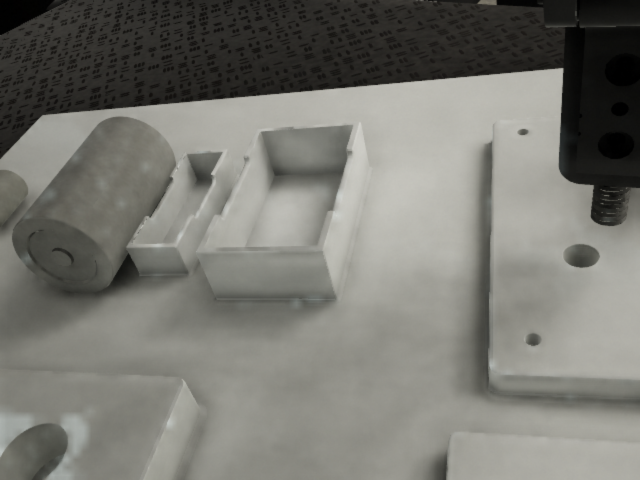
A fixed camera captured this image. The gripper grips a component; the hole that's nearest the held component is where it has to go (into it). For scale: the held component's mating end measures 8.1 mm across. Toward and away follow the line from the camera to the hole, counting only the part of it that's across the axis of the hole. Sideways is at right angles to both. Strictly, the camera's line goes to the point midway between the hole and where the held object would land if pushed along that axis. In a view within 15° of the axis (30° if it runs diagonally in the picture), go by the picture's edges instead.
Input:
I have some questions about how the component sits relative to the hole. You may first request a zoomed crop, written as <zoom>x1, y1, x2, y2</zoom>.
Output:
<zoom>500, 150, 640, 290</zoom>
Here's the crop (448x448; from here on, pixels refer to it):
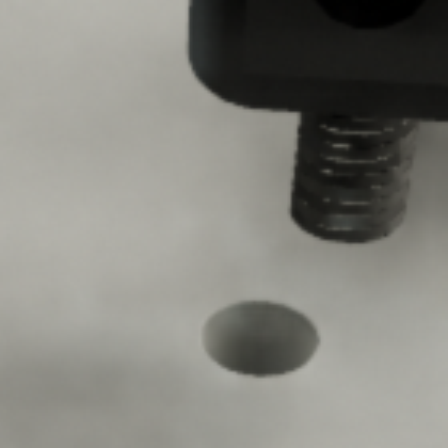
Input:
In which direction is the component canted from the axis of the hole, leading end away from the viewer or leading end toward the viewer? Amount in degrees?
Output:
1° toward
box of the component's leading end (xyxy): [289, 182, 404, 248]
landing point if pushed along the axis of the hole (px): (333, 348)
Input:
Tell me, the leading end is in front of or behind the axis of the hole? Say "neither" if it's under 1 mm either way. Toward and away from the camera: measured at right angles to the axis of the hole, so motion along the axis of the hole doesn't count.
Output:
neither
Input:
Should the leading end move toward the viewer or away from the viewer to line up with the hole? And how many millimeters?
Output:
0.6 mm away
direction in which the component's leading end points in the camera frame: [0.18, 0.76, 0.63]
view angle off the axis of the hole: 47°
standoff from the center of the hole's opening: 14.2 mm
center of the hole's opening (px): (258, 337)
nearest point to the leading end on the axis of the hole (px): (268, 205)
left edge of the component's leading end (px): (289, 210)
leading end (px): (346, 214)
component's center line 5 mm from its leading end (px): (353, 163)
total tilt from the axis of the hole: 2°
